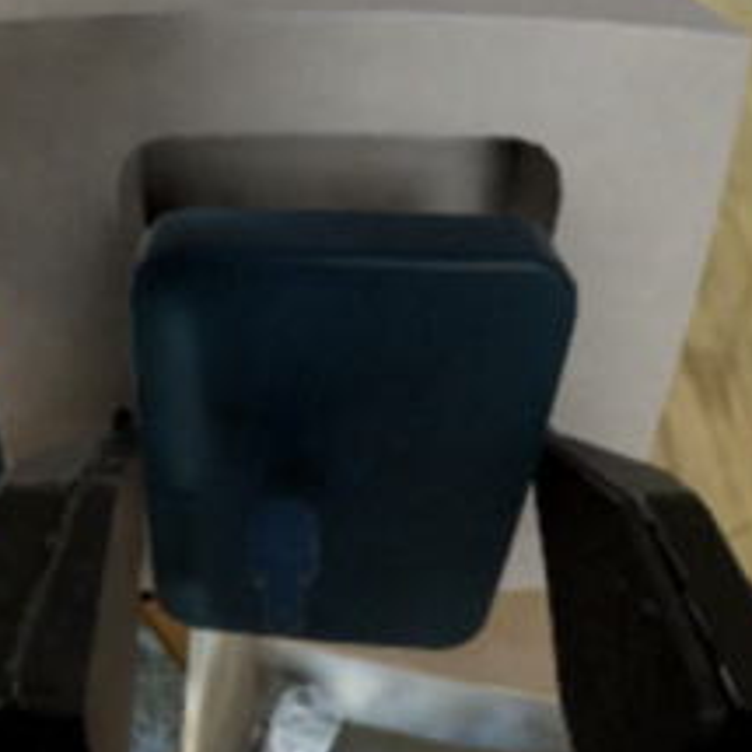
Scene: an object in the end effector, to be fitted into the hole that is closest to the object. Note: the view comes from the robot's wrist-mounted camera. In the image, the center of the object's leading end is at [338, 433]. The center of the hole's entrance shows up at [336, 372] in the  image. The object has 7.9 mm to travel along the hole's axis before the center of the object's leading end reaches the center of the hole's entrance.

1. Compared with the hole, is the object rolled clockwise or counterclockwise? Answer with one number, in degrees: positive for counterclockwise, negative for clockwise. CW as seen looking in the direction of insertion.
-1

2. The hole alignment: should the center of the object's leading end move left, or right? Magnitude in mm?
0 mm

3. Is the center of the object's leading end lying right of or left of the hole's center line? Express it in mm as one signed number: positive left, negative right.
0

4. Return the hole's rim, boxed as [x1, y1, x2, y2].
[118, 133, 559, 541]

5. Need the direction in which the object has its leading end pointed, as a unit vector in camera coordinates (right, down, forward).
[0.03, -0.51, 0.86]

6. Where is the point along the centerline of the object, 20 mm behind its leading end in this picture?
[348, 549]

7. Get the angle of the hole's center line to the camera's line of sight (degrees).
37

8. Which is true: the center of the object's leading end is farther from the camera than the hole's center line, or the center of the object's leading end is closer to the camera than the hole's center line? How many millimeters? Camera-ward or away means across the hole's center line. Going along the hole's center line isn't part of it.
3 mm farther

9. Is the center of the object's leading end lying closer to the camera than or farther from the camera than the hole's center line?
farther

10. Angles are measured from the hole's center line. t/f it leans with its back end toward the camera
true

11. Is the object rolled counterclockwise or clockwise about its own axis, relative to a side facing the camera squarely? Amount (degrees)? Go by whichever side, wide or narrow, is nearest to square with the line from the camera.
8° clockwise

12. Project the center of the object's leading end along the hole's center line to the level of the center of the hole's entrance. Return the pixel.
[334, 393]
